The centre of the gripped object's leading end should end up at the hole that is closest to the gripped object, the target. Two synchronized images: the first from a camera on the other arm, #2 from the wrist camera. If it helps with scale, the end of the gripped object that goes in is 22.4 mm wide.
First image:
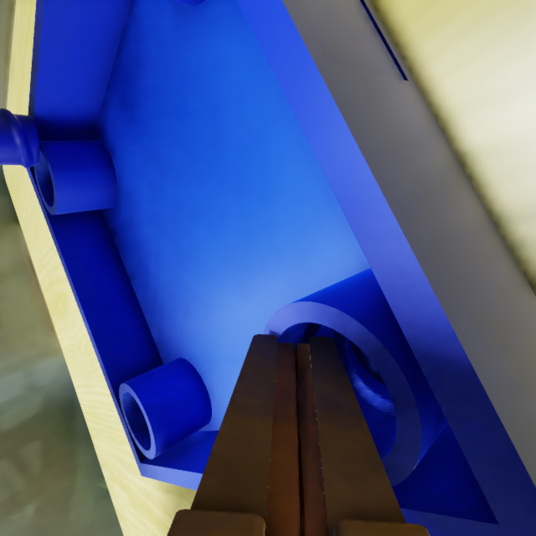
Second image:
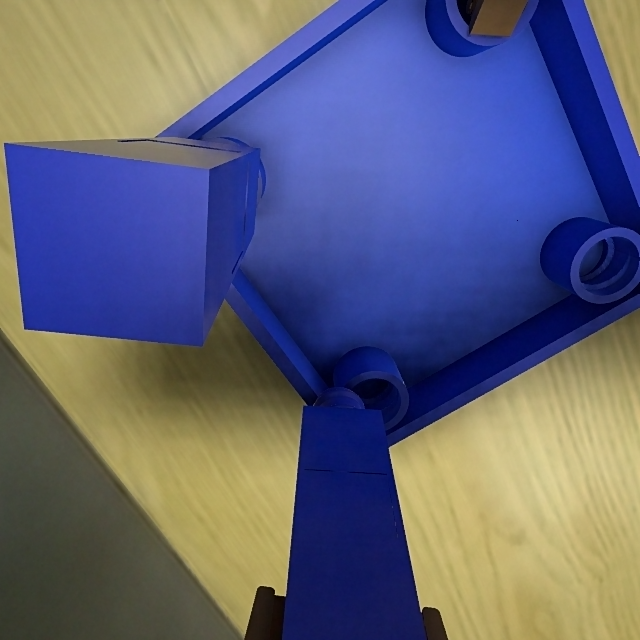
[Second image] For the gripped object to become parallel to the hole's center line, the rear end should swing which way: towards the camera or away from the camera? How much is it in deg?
away, 1.2°
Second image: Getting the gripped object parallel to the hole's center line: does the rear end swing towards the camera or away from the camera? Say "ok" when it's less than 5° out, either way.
ok
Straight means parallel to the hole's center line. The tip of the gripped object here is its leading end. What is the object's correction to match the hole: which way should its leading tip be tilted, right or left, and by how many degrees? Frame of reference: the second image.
Left, 3.7 degrees
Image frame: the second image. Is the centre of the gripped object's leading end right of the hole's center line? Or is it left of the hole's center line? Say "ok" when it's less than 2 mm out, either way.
left
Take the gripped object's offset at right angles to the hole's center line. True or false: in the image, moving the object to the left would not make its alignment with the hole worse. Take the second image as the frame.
False
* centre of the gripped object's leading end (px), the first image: (33, 141)
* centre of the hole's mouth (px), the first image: (44, 179)
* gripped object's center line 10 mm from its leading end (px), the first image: (4, 139)
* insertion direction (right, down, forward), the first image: [0.72, -0.24, 0.65]
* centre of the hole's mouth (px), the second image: (373, 403)
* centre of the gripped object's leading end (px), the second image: (338, 406)
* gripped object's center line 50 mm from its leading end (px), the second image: (341, 485)
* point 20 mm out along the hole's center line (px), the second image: (381, 429)
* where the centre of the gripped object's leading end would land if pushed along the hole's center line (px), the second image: (338, 405)
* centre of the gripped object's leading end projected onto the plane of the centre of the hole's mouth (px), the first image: (35, 141)
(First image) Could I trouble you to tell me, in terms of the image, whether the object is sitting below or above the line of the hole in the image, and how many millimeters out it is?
Above, 15.6 mm
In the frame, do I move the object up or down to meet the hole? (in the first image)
down
